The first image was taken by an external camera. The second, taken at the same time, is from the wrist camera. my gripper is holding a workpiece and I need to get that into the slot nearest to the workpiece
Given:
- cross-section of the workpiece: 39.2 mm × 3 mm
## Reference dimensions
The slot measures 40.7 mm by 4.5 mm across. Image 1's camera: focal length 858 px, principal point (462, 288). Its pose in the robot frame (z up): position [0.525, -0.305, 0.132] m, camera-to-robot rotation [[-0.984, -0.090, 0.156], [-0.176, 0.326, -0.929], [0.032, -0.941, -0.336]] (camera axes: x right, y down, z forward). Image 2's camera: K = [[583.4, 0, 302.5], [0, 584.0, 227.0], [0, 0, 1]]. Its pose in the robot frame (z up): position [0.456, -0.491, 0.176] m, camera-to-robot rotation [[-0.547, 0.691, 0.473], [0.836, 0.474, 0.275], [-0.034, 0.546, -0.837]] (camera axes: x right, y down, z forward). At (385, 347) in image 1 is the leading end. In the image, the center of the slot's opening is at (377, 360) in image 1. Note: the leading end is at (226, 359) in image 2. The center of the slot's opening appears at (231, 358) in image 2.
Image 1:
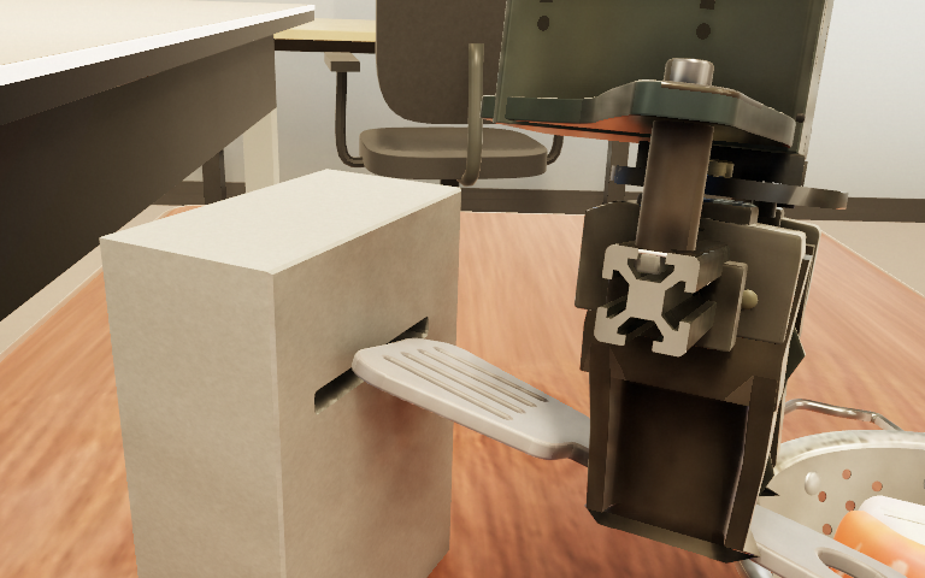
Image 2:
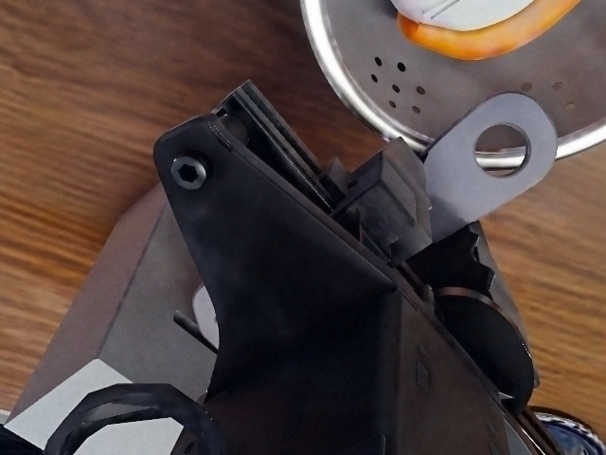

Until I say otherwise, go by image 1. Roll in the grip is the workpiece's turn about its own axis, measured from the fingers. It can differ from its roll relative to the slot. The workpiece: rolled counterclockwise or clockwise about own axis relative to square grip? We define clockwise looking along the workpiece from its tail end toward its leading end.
clockwise

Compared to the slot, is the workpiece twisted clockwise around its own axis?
yes

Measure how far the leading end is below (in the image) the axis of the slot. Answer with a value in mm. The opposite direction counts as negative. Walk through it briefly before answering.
Leading end at (385, 347), slot at (377, 360)
Gap along the axis ≈ 0.6 mm
Pushed straight in, it lands at (382, 346)
Its miss has a component of 14.9 px up in the image
Scale that way ≈ 5.35 px/mm
Offset = 14.9 / 5.35 = 2.8 mm
Answer: -2.8

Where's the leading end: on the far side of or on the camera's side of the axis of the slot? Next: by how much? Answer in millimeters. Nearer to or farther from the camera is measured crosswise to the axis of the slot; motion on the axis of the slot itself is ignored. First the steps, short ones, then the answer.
Image 1: leading end at (385, 347), slot at (377, 360)
Image 2: leading end at (226, 359), slot at (231, 358)
Let g be the gap along the axis, d the offset away from image 1's camera, and s the offset downward in image 1
s ≈ -2.8 mm
In image 1 it looks 0.8 mm out along the axis: 0.88 g + 0.47 d = 0.8
In image 2 it looks -0.4 mm across the axis (down is positive): -1.0 d - 0.09 s = -0.4
Solving: g = 0.6 mm, d = 0.7 mm
Answer: far side, 0.7 mm

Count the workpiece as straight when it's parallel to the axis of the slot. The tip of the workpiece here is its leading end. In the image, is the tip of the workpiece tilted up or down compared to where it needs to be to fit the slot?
up

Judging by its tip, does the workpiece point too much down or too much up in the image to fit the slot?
up

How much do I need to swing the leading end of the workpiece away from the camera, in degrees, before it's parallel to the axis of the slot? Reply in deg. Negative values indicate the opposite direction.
4

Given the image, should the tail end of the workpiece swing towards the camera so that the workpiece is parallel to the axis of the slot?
yes
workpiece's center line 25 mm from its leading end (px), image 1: (500, 404)
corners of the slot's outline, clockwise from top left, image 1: (314, 392), (428, 315), (428, 335), (314, 416)
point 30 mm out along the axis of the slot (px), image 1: (526, 396)
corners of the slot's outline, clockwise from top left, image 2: (176, 308), (282, 392), (281, 405), (172, 320)
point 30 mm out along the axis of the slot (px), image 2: (316, 304)
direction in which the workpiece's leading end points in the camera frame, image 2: [-0.77, 0.62, 0.18]
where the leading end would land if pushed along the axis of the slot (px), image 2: (225, 360)
